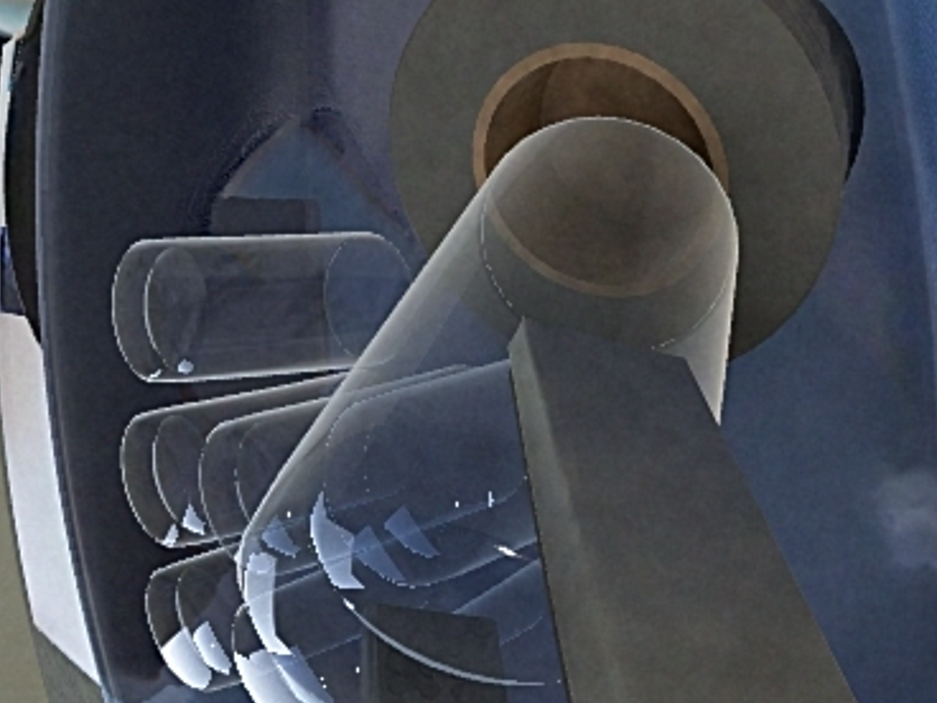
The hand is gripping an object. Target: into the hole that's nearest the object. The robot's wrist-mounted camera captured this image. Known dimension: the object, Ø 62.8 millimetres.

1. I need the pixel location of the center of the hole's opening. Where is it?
[593, 177]
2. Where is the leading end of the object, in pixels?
[605, 243]
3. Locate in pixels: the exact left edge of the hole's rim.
[484, 160]
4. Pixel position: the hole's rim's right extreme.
[714, 194]
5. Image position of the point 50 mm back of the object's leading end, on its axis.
[563, 353]
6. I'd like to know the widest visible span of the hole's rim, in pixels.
243 px
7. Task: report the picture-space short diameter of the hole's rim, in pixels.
211 px
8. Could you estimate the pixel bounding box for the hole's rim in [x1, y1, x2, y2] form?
[484, 57, 713, 285]
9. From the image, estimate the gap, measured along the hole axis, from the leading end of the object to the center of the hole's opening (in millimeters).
21.3 mm
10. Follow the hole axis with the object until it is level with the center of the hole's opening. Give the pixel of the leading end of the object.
[631, 208]
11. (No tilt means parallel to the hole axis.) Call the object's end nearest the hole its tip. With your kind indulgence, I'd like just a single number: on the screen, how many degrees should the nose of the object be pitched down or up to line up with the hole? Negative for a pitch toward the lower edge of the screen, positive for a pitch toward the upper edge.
+3°
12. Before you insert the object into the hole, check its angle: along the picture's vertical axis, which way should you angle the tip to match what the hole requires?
Up
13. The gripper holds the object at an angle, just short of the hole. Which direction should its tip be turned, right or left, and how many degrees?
Right, 10 degrees
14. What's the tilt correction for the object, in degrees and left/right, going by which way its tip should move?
10° right
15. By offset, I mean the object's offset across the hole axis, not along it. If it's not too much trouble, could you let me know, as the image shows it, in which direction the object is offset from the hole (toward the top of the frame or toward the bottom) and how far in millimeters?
Toward the bottom of the frame, 7.2 mm
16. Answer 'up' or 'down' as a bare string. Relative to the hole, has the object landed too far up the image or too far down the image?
down
